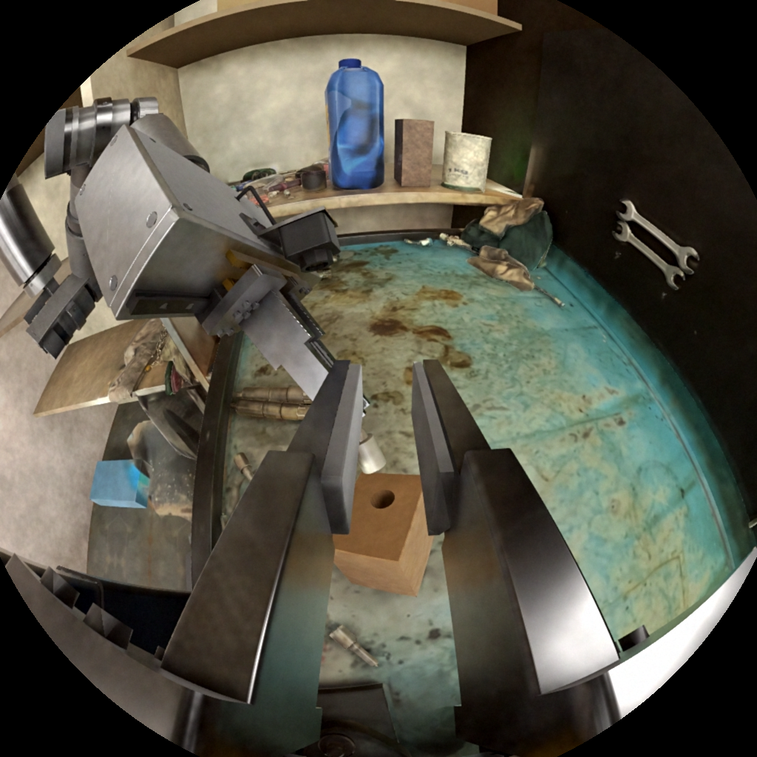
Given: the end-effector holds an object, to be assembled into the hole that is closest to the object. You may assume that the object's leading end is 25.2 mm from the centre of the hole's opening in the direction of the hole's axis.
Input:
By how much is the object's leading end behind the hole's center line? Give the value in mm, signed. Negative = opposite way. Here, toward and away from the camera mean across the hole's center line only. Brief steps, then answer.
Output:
Leading end at [374, 466], hole at [382, 499]
Gap along the axis ≈ 25.2 mm
Pushed straight in, it lands at [386, 496]
Its miss has a component of 1.1 px away from the viewer
Scale that way ≈ 1.22 px/mm
Offset = 1.1 / 1.22 = 0.9 mm
Final answer: 0.9

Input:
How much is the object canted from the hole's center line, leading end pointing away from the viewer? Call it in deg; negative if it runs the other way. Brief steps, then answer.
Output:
Leading end at [374, 466]
10 mm back along its center line: [366, 451]
If it were straight, that would be at [369, 453]
The difference has a component of 3.5 px away from the viewer
At about 1.17 px/mm, that's 3.5 / 1.17 = 3.0 mm
Its back end leans asin(3.0 / 10) = 17° that way, so its leading end points toward the viewer
Final answer: -17

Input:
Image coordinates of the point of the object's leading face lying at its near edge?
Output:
[376, 471]

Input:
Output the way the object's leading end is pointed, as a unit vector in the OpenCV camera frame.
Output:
[0.42, 0.90, 0.13]
